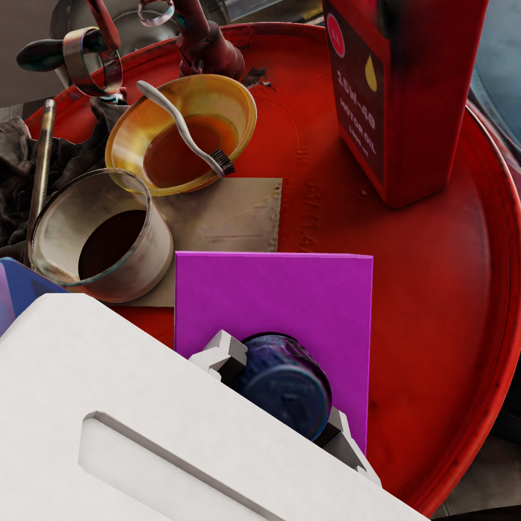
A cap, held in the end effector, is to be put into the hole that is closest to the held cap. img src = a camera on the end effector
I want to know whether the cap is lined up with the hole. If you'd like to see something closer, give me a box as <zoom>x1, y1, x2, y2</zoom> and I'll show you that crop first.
<zoom>210, 300, 380, 470</zoom>
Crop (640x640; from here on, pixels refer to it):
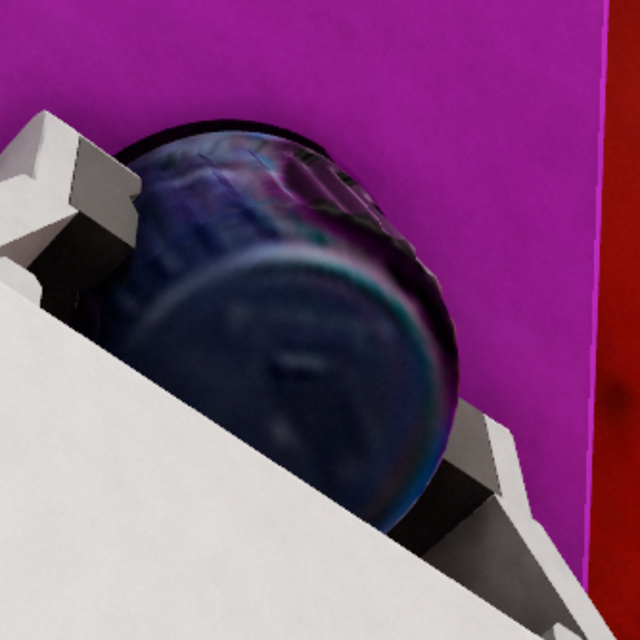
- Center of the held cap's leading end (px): [223, 315]
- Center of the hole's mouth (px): [217, 312]
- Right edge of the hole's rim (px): [402, 298]
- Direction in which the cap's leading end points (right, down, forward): [-0.21, -0.07, 0.97]
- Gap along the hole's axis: 2 mm
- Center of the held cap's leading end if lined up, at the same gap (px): [221, 318]
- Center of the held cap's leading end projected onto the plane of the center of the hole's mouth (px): [219, 309]
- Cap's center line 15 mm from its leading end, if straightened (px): [252, 358]

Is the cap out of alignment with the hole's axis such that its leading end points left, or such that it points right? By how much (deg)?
0°

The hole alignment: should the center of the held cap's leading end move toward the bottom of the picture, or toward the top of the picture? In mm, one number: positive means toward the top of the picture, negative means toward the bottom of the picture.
0

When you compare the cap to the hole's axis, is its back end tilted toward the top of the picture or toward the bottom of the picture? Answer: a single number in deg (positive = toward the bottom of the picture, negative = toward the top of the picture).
1
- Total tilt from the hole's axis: 1°
